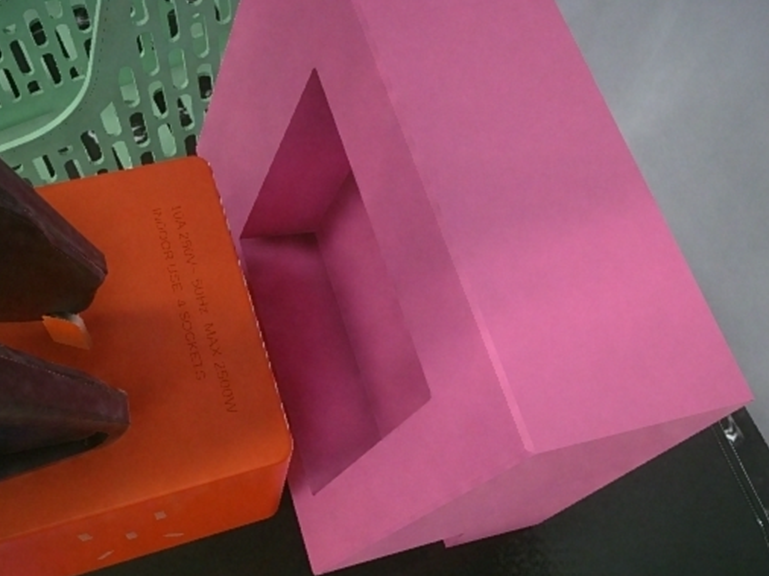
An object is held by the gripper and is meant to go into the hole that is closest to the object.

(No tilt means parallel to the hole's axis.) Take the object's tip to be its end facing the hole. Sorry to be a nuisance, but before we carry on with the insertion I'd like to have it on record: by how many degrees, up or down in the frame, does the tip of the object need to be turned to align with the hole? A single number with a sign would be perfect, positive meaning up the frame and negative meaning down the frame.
-6°
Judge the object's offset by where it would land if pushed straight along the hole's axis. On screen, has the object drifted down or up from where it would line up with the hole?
Down
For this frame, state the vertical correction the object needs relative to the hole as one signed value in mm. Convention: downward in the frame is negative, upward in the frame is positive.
+7.7 mm
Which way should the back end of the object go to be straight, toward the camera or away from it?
Toward the camera, by 12°.
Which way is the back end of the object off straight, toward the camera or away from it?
Away from the camera, by 12°.
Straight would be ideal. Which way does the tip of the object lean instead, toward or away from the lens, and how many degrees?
Toward the lens, 12°
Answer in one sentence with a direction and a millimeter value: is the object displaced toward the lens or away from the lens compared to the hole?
It is displaced 19.8 mm away from the lens.
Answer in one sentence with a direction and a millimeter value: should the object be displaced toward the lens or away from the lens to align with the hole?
It should be displaced 19.8 mm toward the lens.
